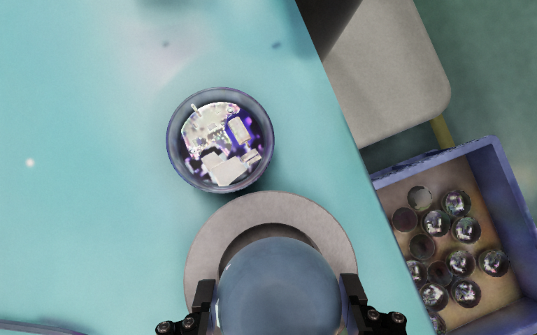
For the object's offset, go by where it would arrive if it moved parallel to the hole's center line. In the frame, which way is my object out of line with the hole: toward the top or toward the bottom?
bottom
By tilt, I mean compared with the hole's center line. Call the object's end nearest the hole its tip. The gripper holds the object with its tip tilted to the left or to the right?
The tip is tilted to the right.
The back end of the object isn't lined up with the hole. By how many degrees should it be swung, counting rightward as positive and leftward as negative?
+4°
